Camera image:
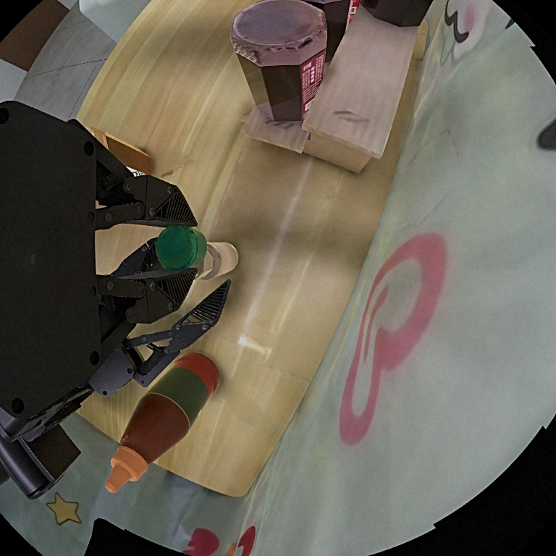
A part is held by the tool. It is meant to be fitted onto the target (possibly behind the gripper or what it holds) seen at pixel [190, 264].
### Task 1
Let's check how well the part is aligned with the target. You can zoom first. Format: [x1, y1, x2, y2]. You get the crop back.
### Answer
[140, 190, 250, 300]
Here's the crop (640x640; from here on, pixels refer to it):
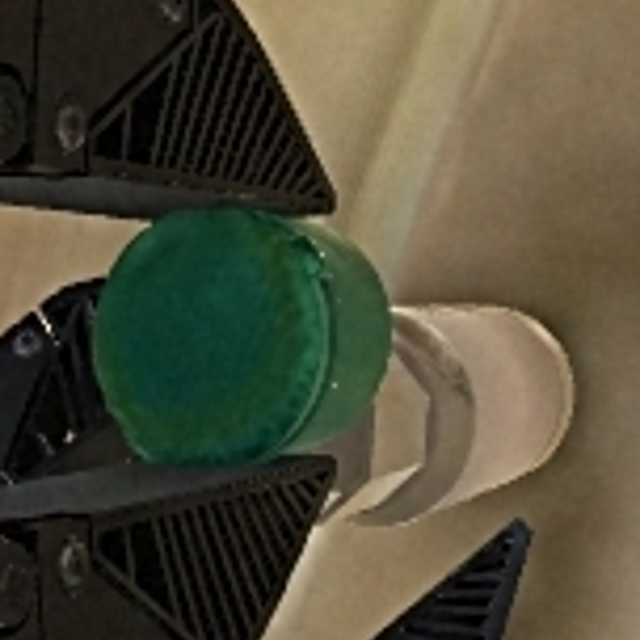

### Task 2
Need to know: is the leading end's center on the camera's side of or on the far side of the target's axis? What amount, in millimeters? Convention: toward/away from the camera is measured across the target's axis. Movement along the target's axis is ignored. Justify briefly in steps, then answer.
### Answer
Leading end at [287, 335], target at [292, 434]
Gap along the axis ≈ 5.4 mm
Pushed straight on, it lands at [303, 334]
Its miss has a component of 22.1 px towards the camera
Scale that way ≈ 6.06 px/mm
Offset = 22.1 / 6.06 = 3.6 mm
So: 3.6 mm to the camera's side

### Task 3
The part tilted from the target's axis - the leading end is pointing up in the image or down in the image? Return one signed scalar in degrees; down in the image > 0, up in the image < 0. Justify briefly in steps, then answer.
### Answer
Leading end at [287, 335]
20 mm back along its center line: [221, 337]
If it were straight, that would be at [222, 338]
The difference has a component of 1.1 px up in the image
At about 7.67 px/mm, that's 1.1 / 7.67 = 0.1 mm
Its tail end leans asin(0.1 / 20) = 0° that way
So: 0

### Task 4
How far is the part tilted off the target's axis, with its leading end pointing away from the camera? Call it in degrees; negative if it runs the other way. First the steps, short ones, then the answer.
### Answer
If it were straight, the part would be seen about 26° from end-on
It's seen about 26° from end-on
Its tail end leans 26 - 26 = 0°
So: 0
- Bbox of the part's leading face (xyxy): [188, 219, 393, 450]
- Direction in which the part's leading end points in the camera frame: [0.10, -0.13, 0.99]
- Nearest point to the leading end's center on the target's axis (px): [276, 437]
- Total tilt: 1°
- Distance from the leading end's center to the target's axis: 14.9 mm
